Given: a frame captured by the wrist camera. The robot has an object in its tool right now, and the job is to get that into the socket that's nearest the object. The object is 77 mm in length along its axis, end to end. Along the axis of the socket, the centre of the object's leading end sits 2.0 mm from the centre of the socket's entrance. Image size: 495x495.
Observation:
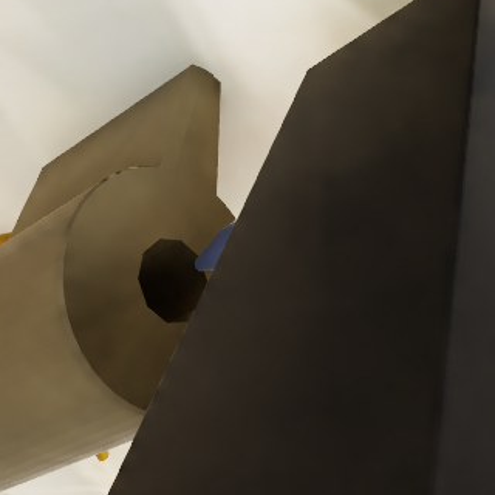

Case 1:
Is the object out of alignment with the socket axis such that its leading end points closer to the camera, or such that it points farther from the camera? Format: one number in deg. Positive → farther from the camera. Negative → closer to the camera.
+1

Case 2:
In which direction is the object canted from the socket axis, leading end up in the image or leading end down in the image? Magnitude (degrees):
Down, 2°

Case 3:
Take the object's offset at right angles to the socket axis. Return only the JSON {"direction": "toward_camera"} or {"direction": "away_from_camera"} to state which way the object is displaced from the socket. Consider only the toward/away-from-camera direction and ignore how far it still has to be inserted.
{"direction": "away_from_camera"}

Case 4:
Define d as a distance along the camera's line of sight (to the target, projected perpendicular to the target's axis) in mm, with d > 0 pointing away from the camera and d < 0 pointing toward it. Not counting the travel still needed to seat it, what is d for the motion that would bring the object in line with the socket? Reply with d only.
-3.7

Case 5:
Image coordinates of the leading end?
(199, 264)

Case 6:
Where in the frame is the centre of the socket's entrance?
(174, 279)

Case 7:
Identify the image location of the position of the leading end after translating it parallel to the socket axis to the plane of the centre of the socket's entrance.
(190, 269)

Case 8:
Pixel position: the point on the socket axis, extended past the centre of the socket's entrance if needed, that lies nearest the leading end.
(183, 275)

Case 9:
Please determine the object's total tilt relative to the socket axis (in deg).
2°
